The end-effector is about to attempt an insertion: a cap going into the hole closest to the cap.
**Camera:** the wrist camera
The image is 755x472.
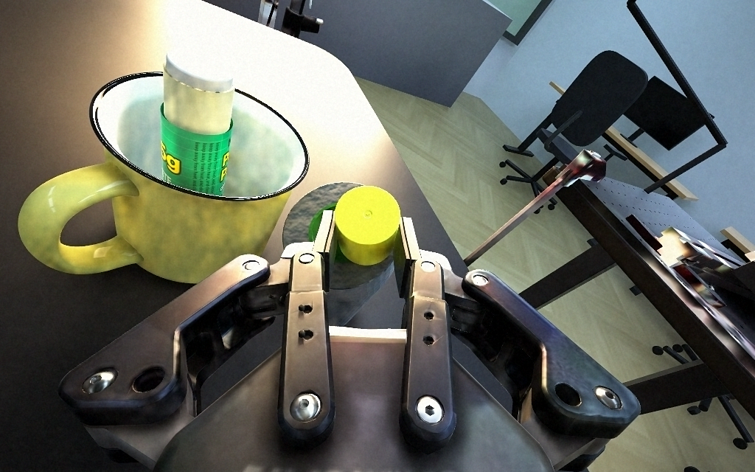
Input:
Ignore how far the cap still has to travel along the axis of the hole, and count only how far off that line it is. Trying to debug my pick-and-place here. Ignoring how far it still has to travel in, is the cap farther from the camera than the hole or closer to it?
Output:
Closer
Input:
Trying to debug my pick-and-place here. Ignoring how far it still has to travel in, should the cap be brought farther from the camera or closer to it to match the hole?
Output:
Farther
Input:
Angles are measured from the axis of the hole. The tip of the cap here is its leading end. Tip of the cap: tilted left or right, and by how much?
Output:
Left by 1.8°
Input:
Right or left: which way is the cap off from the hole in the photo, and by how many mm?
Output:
Right, 12.8 mm
